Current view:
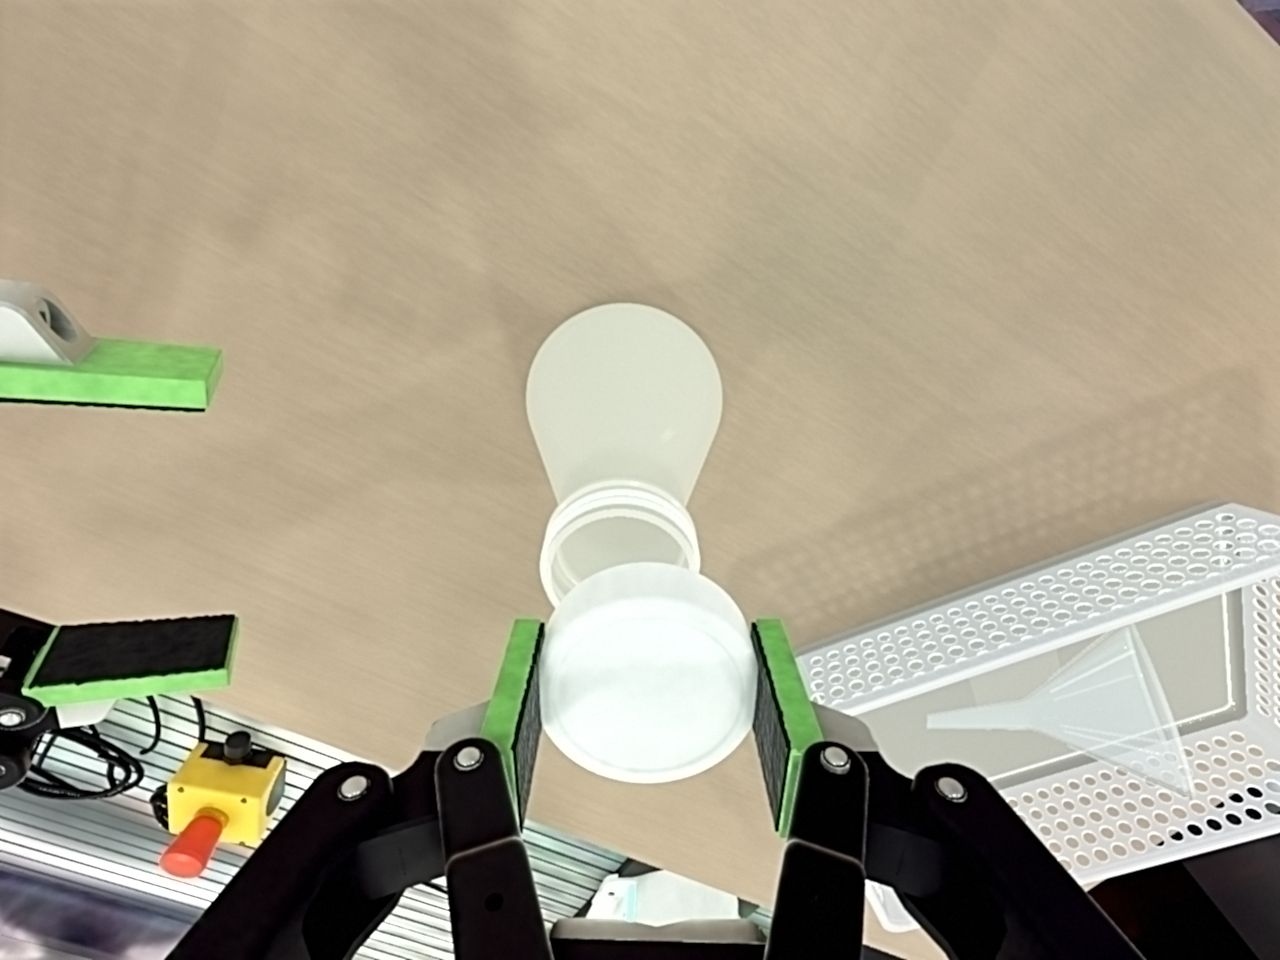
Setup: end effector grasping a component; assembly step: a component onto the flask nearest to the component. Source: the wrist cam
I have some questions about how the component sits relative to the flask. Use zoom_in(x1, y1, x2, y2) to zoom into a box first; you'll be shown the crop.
zoom_in(450, 420, 790, 760)
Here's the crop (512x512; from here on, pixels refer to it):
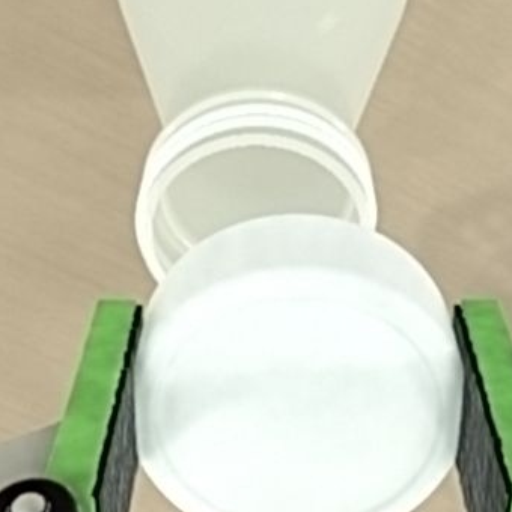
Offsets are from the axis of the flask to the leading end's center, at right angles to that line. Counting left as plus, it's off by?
-7 mm
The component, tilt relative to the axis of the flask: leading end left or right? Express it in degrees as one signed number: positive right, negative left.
0.5
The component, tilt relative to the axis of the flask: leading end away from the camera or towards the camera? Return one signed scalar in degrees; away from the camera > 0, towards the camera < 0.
5.4
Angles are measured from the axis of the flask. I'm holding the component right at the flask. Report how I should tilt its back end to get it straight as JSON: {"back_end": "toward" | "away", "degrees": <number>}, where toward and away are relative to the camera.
{"back_end": "away", "degrees": 5.4}
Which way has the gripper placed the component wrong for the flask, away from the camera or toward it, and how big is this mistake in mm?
Away from the camera, 7 mm.
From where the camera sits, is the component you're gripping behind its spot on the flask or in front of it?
Behind
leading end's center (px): x=296, y=348
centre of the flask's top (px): x=258, y=237
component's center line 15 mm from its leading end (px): x=297, y=405
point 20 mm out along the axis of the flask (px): x=256, y=303
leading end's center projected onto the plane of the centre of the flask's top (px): x=293, y=267
